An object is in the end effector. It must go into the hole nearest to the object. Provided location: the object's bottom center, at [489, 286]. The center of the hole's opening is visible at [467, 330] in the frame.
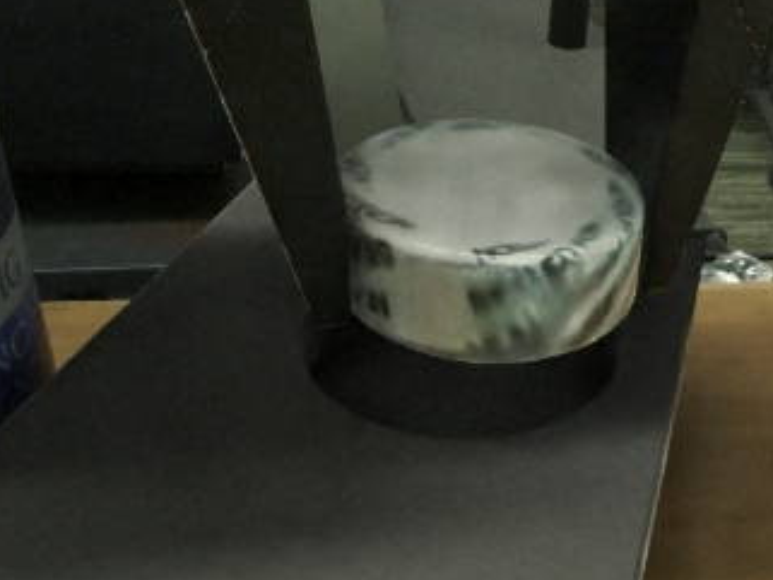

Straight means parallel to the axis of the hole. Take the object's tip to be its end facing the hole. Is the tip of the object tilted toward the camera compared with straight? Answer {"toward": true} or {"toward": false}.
{"toward": true}
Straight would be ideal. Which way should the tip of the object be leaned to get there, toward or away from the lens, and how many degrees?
Away from the lens, 2°
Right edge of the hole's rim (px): [622, 335]
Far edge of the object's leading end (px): [491, 217]
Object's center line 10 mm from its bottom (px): [493, 221]
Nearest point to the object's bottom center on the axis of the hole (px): [468, 285]
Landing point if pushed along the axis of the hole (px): [487, 331]
